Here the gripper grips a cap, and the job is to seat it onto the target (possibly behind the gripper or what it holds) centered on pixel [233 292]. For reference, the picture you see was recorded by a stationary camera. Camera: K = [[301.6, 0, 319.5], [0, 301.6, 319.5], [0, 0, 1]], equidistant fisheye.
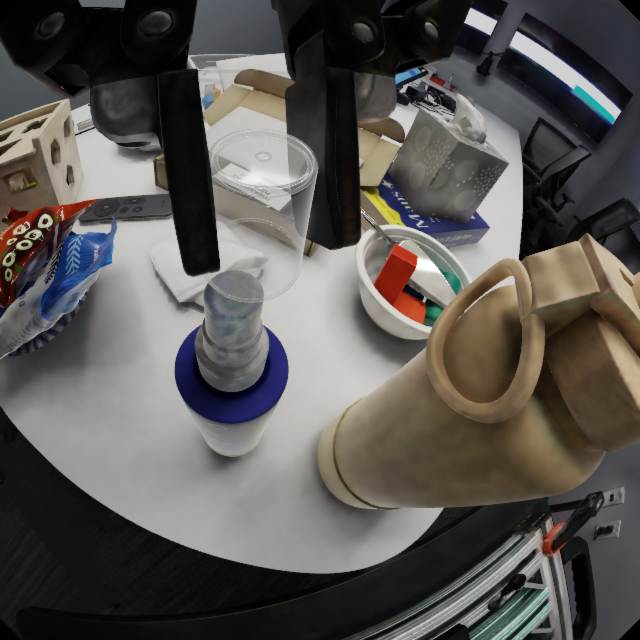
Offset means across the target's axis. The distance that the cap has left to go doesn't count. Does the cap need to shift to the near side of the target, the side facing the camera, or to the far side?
near
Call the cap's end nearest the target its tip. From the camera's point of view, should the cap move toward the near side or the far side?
Toward the near side.
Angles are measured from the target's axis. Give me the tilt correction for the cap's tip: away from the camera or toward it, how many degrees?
Toward the camera, 8°
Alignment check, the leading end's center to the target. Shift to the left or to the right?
left
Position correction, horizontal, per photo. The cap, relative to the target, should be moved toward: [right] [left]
Left
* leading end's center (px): [251, 257]
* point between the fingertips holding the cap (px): [265, 249]
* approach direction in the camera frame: [-0.26, 0.52, 0.81]
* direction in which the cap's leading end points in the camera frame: [-0.24, 0.40, 0.88]
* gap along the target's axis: 10.0 mm
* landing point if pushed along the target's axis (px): [248, 280]
